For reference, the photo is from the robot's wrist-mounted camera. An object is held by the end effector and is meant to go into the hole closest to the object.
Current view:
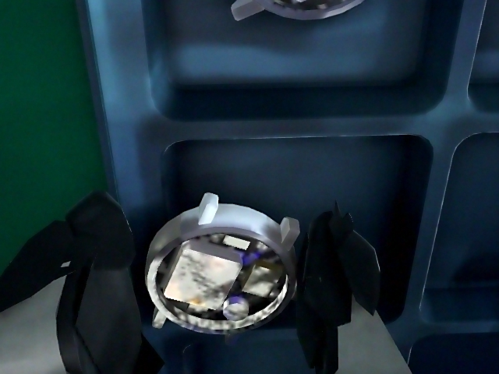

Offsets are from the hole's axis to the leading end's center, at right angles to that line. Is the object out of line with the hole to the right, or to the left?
left
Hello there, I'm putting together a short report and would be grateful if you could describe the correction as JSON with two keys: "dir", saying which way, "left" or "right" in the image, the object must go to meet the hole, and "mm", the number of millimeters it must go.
{"dir": "right", "mm": 18.5}
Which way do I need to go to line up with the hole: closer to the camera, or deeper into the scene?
Closer to the camera.
